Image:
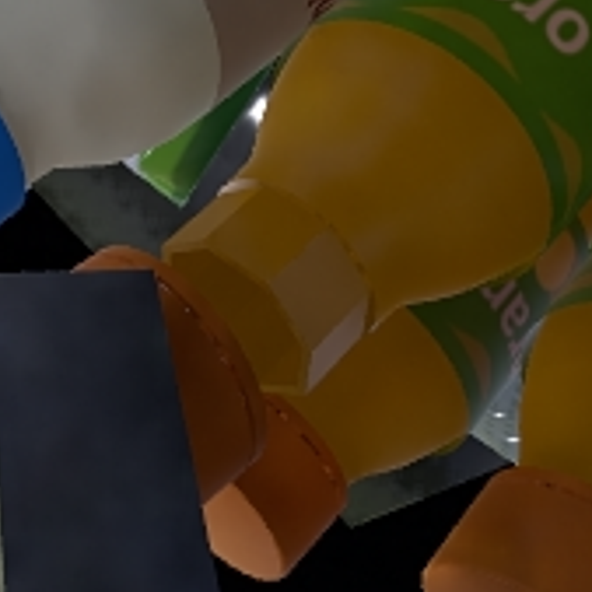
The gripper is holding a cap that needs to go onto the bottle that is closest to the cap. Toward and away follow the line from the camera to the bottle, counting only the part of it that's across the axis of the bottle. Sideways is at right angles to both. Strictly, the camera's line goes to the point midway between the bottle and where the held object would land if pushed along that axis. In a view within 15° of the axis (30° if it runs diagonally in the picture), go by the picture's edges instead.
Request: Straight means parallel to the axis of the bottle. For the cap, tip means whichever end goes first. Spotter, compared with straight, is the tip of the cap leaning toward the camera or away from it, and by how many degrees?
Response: Away from the camera, 4°
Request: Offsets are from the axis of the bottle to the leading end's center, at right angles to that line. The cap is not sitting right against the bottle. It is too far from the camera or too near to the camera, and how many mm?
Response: Too near to the camera, by 2.0 mm.
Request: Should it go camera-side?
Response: No.
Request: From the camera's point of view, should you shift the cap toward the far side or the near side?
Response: The far side
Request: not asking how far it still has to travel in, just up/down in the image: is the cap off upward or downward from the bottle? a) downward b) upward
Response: b
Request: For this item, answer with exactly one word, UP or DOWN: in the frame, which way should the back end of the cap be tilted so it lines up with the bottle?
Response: DOWN
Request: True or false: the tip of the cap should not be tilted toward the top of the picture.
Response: False
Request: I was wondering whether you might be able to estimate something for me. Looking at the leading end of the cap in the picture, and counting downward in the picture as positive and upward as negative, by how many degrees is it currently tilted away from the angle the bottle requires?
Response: +5°
